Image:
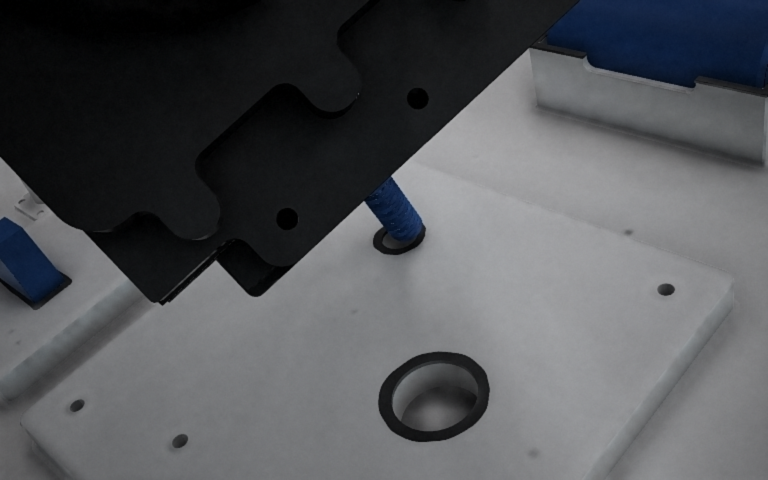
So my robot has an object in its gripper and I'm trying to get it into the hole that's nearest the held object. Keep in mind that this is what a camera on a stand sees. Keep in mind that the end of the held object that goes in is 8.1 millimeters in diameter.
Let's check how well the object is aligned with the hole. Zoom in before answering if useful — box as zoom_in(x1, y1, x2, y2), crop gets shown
zoom_in(340, 160, 480, 300)
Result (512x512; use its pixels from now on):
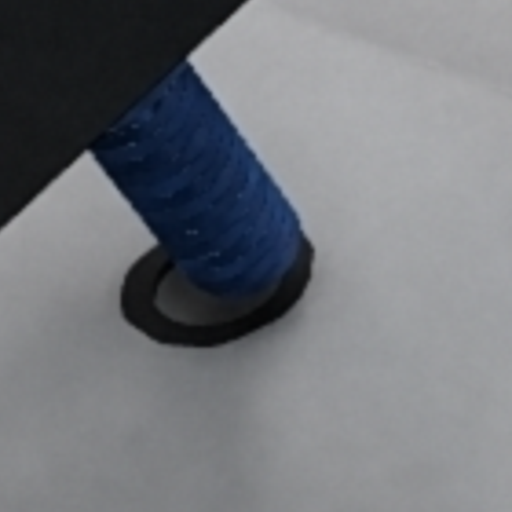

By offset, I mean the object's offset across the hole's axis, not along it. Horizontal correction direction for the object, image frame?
left

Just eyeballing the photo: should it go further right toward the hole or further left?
It should go further left.

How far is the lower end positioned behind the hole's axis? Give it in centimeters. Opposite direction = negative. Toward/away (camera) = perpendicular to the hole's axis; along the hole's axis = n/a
-0.22

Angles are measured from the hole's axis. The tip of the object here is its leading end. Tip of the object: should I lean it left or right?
Left.

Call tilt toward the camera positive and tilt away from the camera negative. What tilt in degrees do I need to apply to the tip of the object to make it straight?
+7.9°

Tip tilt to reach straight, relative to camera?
7.9° toward the camera.
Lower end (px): [244, 249]
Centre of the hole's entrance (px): [217, 278]
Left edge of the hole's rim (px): [152, 298]
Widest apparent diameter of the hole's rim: 135 px
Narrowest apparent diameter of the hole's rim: 86 px
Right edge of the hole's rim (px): [282, 259]
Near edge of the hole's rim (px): [230, 321]
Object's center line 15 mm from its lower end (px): [138, 109]
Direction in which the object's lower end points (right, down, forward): [0.44, 0.55, 0.71]
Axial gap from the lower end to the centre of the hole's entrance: 0.35 cm
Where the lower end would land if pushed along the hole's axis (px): [256, 289]
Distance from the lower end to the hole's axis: 0.31 cm
